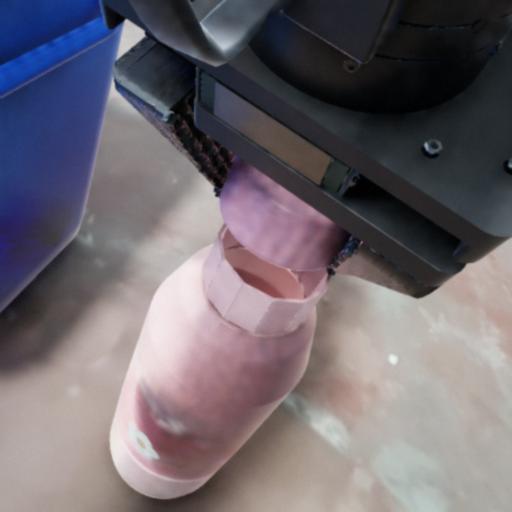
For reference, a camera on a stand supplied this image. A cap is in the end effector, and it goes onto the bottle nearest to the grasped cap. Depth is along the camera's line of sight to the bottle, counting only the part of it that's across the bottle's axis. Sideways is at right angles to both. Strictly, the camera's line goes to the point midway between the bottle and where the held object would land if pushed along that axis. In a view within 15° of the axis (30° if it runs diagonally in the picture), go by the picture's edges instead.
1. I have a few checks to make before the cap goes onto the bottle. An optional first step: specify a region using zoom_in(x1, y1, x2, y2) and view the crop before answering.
zoom_in(180, 130, 400, 350)
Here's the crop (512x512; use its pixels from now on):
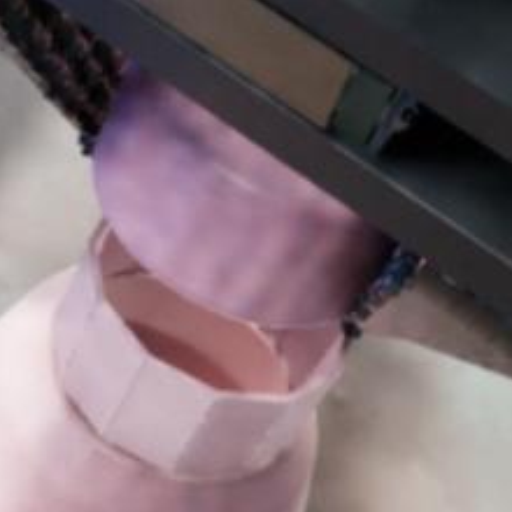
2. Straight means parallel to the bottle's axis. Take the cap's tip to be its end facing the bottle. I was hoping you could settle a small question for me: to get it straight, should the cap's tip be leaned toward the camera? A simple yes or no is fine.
No
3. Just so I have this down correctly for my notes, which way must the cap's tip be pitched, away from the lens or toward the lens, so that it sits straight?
Away
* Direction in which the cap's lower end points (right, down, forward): [-0.35, 0.65, 0.68]
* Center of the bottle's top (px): (225, 284)
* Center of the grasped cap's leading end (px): (237, 214)
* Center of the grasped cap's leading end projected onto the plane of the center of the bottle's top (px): (226, 233)
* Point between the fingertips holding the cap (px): (245, 209)
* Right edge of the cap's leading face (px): (371, 289)
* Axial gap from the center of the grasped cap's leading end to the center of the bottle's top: 5.0 mm
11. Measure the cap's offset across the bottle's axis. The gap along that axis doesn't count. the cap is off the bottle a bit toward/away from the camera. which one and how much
away, 11.6 mm
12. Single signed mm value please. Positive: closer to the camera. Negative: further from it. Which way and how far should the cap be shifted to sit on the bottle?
11.6
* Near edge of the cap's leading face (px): (184, 304)
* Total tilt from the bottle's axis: 2°
